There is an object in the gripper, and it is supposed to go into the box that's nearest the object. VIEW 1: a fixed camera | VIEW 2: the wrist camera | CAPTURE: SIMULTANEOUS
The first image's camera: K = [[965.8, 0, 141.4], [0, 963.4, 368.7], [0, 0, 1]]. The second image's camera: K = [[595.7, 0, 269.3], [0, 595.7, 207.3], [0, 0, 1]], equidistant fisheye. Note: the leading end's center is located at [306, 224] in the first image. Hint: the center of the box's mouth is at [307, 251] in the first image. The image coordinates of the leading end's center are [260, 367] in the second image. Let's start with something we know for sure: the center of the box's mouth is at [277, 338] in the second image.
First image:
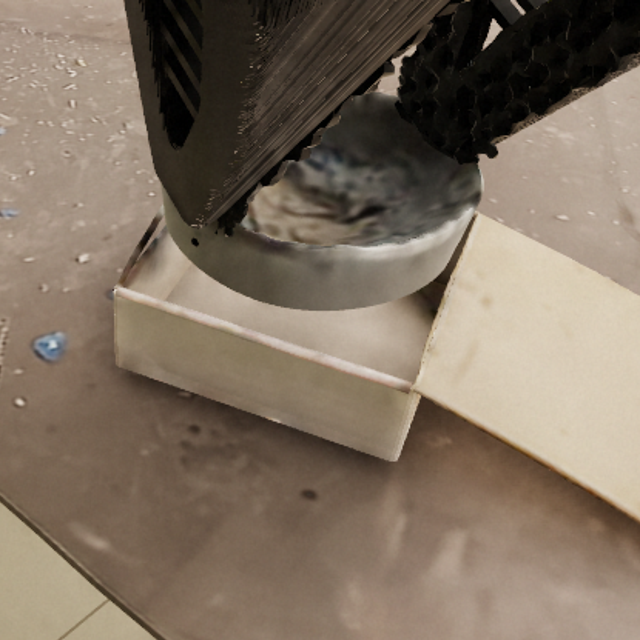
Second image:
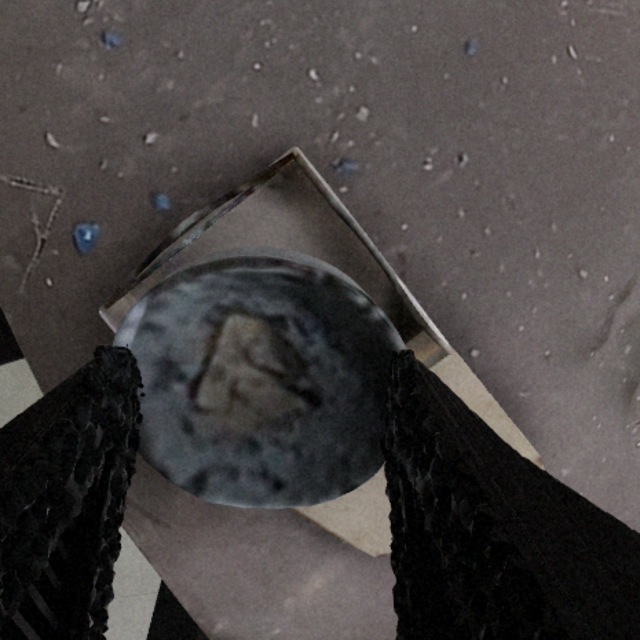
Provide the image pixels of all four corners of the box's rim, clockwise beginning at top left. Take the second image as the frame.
[101, 312], [296, 157], [450, 356], [261, 481]

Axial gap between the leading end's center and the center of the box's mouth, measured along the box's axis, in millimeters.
8 mm

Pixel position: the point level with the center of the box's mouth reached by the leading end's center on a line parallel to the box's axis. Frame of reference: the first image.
[300, 263]

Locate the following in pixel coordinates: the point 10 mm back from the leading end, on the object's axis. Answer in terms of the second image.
[258, 393]

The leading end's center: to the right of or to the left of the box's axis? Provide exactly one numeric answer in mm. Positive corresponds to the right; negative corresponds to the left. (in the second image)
-3

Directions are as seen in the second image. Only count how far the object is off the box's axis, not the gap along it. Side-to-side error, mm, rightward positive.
-3 mm

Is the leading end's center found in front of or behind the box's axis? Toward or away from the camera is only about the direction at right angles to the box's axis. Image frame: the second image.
Behind

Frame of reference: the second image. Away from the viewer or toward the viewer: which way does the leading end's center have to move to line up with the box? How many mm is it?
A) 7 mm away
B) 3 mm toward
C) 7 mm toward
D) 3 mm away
B

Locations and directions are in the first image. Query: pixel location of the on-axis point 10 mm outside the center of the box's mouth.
[315, 205]

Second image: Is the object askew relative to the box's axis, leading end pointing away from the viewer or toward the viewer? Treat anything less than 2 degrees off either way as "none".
none

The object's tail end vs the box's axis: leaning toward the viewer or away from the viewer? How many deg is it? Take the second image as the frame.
Away, 1 degree

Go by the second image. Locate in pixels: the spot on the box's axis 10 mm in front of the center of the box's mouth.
[276, 359]

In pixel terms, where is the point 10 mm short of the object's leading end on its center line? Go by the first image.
[315, 175]

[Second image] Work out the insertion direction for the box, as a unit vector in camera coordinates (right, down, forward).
[0.03, -0.19, 0.98]

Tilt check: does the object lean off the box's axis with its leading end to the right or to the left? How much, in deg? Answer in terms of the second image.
Left, 1 degree

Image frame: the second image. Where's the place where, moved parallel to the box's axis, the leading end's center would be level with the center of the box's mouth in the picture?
[262, 348]

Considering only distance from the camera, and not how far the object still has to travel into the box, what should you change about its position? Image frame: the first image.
Move it farther from the camera

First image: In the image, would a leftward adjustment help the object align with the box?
No

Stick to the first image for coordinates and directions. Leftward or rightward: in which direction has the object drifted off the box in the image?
Leftward
